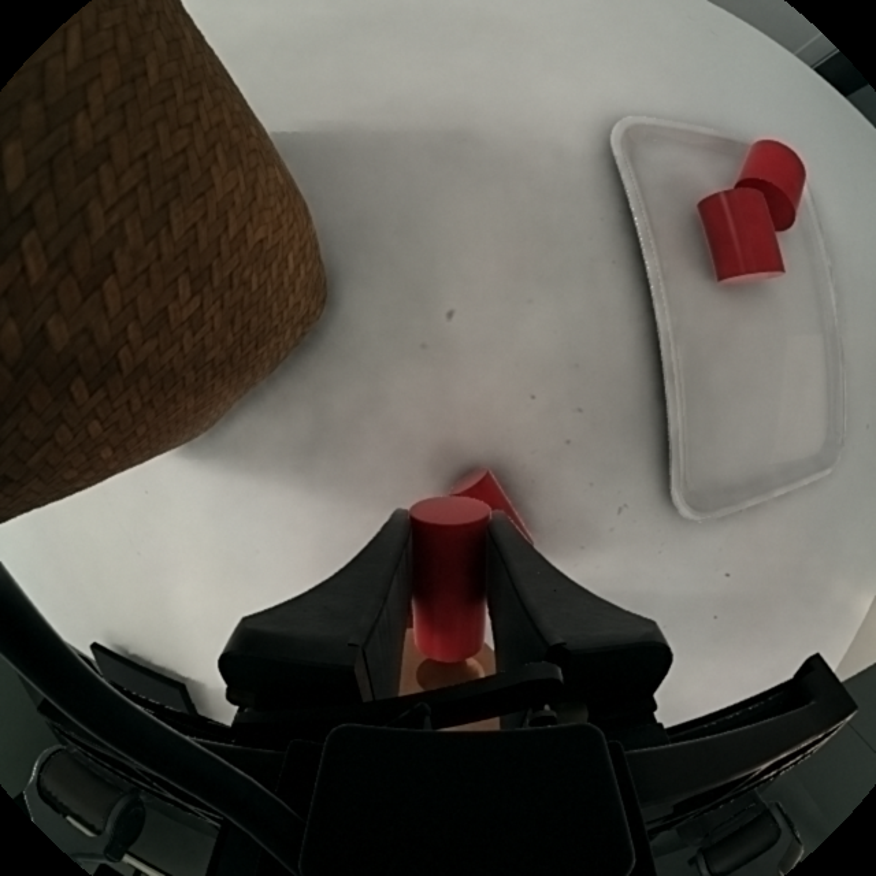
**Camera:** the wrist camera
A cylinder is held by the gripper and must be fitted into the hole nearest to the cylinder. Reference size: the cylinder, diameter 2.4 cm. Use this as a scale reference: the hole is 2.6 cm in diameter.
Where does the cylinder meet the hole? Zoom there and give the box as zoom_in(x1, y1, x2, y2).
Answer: zoom_in(290, 440, 640, 790)
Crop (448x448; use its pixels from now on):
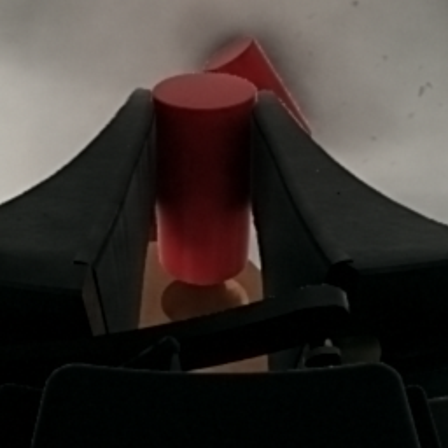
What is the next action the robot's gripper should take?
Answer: Move the cylinder 0.5 cm farther from the camera. Then guide it straight in.
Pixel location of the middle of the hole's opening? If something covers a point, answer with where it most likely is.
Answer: (204, 300)
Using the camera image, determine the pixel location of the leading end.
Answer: (204, 256)
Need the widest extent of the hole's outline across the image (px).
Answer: 87 px
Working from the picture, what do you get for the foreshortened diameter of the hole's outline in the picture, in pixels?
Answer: 58 px
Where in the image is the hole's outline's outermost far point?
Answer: (204, 272)
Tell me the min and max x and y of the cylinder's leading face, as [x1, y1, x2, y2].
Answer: [159, 229, 249, 285]
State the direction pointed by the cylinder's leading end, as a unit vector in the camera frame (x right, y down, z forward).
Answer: [0.01, 0.98, 0.18]
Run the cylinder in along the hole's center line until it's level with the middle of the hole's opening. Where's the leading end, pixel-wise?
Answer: (203, 311)
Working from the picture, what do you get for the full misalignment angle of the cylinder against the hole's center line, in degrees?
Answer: 1°
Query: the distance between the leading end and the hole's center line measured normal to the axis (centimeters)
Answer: 0.5 cm
